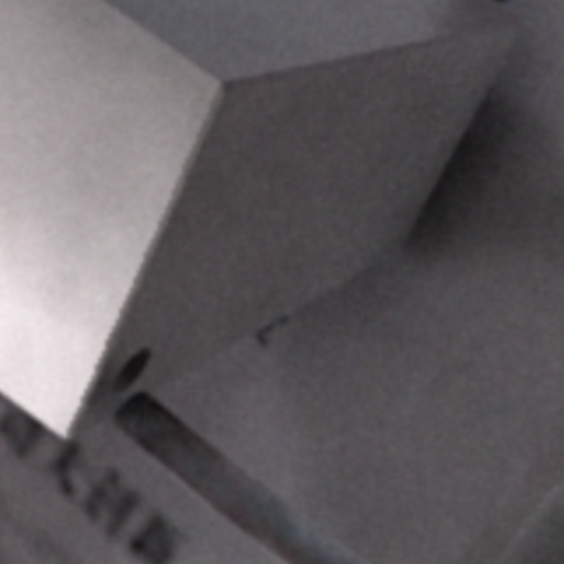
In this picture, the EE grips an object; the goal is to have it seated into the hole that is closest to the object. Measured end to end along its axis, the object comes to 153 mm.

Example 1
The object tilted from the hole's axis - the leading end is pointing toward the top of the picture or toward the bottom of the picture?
Up
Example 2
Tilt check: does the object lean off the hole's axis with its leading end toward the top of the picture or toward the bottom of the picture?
Up
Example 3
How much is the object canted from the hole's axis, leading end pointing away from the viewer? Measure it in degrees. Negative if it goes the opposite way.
2.9
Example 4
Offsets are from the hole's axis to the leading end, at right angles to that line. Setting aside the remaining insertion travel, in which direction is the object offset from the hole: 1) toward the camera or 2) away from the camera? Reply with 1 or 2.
2
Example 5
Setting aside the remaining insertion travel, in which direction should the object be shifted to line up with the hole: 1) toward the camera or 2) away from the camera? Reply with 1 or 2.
1
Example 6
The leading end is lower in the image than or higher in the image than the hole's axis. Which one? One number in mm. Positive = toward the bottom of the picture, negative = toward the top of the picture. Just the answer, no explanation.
3
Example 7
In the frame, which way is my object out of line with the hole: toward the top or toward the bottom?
bottom
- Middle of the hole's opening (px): [132, 370]
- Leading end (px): [128, 407]
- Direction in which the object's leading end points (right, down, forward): [-0.80, -0.59, 0.13]
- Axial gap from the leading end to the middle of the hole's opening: 1 mm
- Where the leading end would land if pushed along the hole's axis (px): [118, 400]
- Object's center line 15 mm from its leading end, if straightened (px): [243, 490]
